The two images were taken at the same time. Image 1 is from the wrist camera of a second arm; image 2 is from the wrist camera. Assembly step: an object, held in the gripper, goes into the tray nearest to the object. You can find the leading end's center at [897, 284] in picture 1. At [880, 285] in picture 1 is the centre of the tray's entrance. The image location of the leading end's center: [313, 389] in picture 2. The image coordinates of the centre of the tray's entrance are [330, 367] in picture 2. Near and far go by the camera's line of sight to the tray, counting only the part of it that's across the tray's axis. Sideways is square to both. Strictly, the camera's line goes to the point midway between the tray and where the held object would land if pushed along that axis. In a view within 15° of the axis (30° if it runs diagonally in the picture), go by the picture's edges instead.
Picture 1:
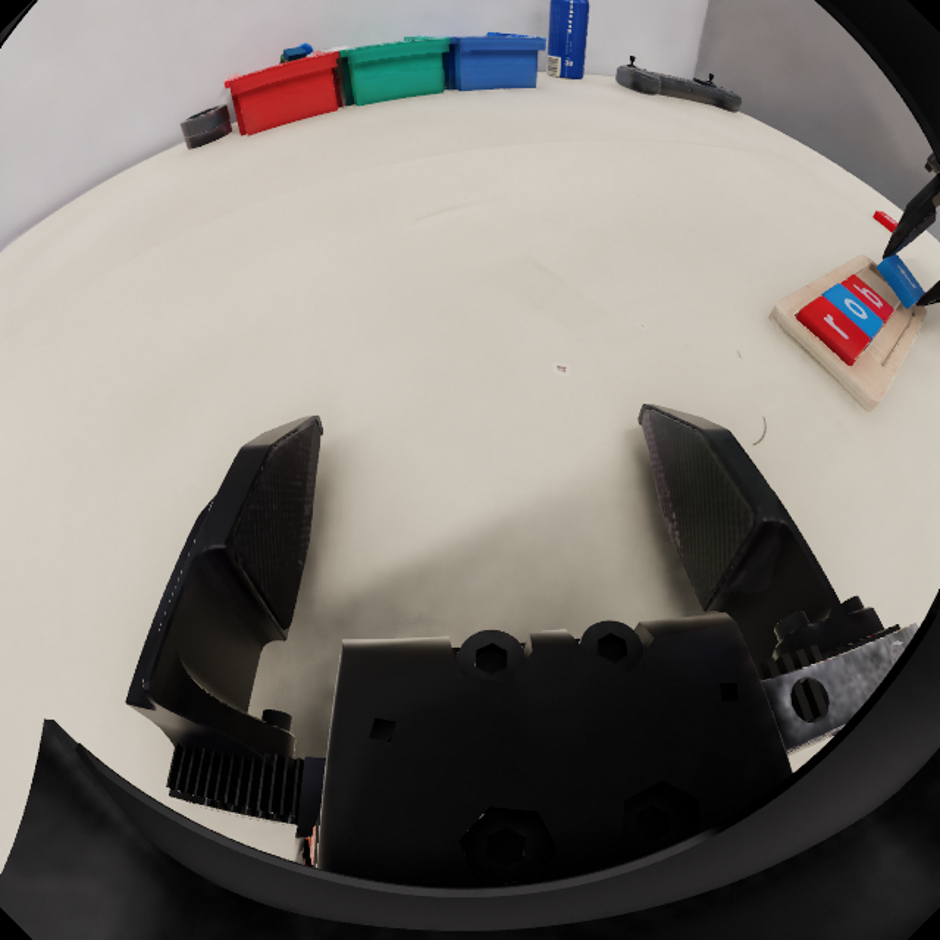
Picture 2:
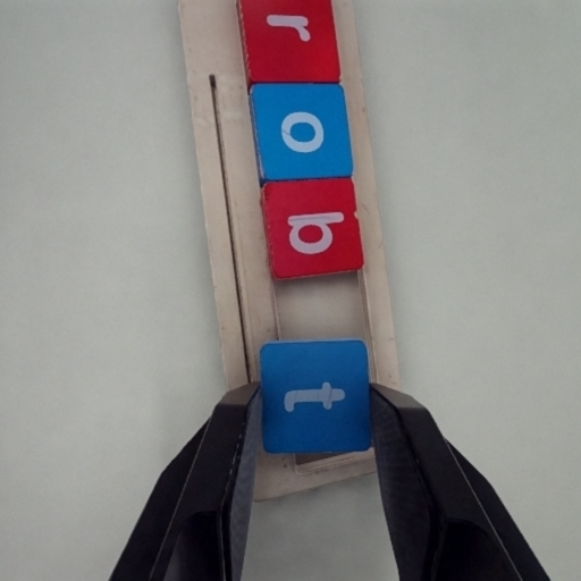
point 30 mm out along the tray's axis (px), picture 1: [901, 249]
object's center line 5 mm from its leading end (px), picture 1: [902, 280]
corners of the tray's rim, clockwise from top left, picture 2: [271, 277], [363, 266], [386, 452], [296, 474]
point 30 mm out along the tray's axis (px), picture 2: [367, 391]
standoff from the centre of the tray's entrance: 8 mm
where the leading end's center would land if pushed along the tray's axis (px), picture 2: [307, 383]
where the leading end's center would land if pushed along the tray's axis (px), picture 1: [891, 293]

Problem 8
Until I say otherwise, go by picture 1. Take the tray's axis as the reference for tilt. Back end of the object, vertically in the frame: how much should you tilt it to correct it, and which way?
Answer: 13°, up

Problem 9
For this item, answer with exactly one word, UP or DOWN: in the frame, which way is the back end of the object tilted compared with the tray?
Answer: DOWN

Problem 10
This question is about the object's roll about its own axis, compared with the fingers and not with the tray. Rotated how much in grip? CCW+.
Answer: +4°

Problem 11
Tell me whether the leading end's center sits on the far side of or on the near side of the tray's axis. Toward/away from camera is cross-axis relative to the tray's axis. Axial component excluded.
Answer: far side

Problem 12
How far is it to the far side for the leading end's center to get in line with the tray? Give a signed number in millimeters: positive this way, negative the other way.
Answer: -3

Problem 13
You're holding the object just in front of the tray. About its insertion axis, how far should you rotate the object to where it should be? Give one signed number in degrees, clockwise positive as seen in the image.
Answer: -5°

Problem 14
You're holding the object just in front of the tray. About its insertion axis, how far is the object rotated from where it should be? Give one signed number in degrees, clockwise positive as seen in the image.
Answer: +5°

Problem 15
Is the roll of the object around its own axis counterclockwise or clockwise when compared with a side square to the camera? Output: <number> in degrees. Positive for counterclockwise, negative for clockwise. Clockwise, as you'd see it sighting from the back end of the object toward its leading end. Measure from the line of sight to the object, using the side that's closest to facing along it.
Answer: -3

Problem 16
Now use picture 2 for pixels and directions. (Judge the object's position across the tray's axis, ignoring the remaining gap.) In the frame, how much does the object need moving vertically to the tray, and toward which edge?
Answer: 5 mm, toward the top edge

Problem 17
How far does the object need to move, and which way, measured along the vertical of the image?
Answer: 5 mm toward the top
